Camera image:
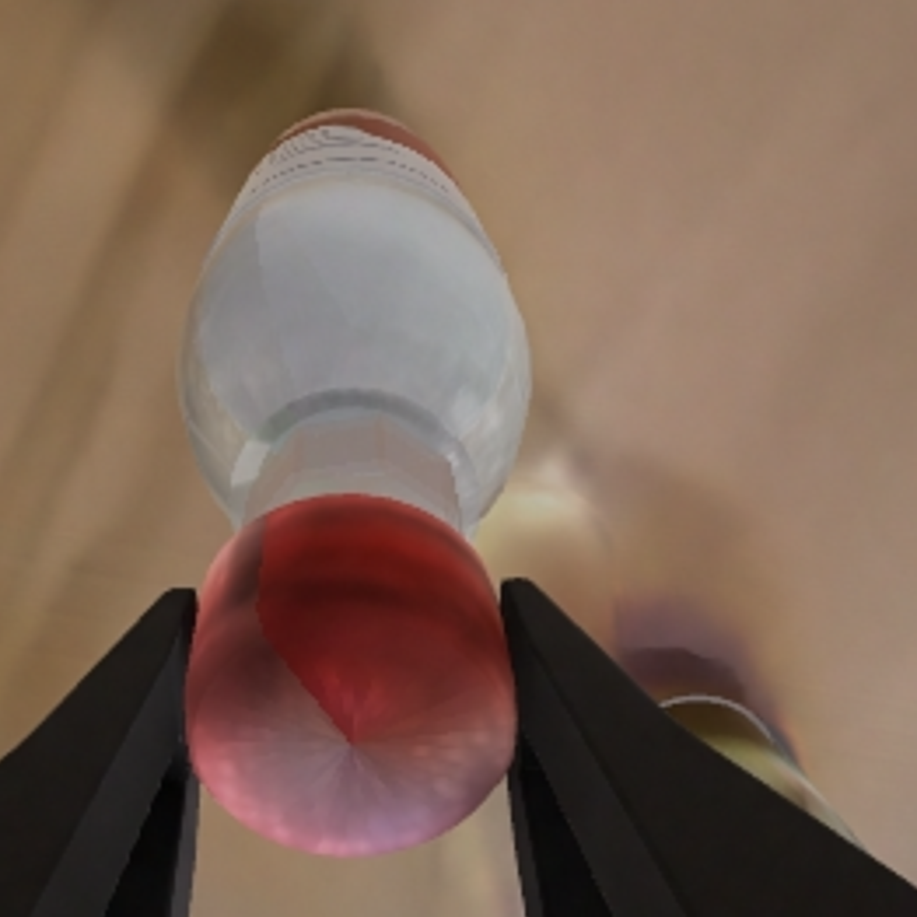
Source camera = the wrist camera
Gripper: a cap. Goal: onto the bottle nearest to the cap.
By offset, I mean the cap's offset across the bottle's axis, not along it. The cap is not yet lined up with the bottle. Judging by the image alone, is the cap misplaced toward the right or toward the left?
Toward the left

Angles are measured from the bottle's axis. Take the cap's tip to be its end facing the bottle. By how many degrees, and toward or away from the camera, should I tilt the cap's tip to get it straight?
8 degrees, away from the camera.

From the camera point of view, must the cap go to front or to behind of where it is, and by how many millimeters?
To front, 1.6 mm

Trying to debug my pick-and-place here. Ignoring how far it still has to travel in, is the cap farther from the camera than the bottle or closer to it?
Farther
